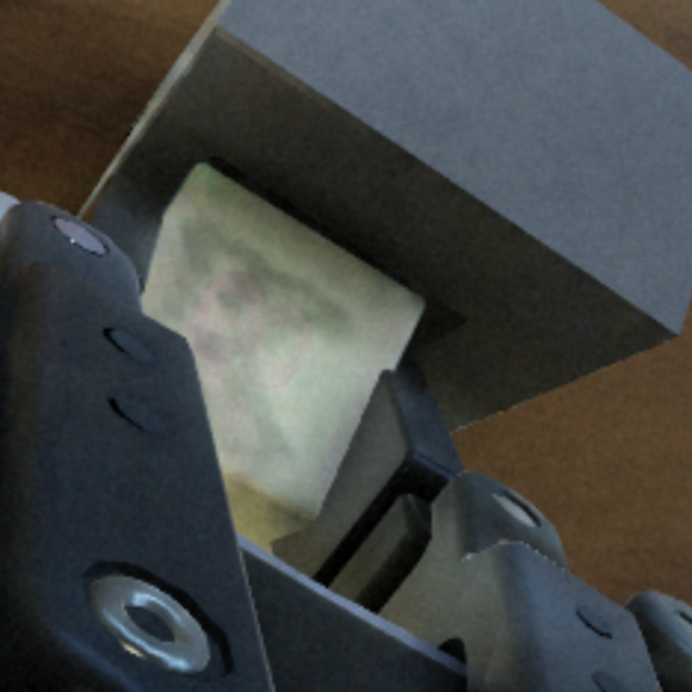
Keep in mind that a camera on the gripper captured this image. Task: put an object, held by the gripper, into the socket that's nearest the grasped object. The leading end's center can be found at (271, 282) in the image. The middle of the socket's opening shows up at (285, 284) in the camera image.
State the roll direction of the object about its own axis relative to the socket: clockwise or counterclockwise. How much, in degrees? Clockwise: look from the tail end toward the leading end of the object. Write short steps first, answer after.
Across its leading end, its midline runs from (163, 215) to (377, 347)
Matched to the socket, that would run from (166, 211) to (372, 351)
So it's rolled about 5° counterclockwise
Final answer: counterclockwise, 5°

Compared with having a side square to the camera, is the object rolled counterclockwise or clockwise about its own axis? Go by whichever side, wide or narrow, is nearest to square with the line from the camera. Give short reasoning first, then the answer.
Across its leading end, its midline runs from (163, 215) to (377, 347)
Square to the camera, that would run from (161, 221) to (381, 343)
So it's rolled about 6° clockwise
Final answer: clockwise

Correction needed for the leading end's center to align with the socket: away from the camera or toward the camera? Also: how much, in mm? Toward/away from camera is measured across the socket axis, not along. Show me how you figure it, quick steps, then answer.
Leading end at (271, 282), socket at (285, 284)
Gap along the axis ≈ 3.0 mm
Pushed straight in, it lands at (281, 262)
Its miss has a component of 18.1 px toward the camera
Scale that way ≈ 3.67 px/mm
Offset = 18.1 / 3.67 = 4.9 mm
Final answer: away, 4.9 mm

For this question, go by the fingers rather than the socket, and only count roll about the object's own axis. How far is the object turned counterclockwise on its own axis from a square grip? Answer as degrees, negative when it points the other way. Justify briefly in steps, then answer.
Across its leading end, its midline runs from (163, 215) to (377, 347)
Square in the fingers, that would run from (167, 211) to (372, 351)
So it's rolled about 5° counterclockwise
Final answer: 5
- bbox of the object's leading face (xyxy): [132, 154, 432, 389]
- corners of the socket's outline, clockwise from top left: (213, 152), (471, 320), (342, 390), (126, 252)
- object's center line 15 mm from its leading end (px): (214, 382)
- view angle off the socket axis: 64°
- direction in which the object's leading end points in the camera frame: [0.45, -0.68, 0.58]
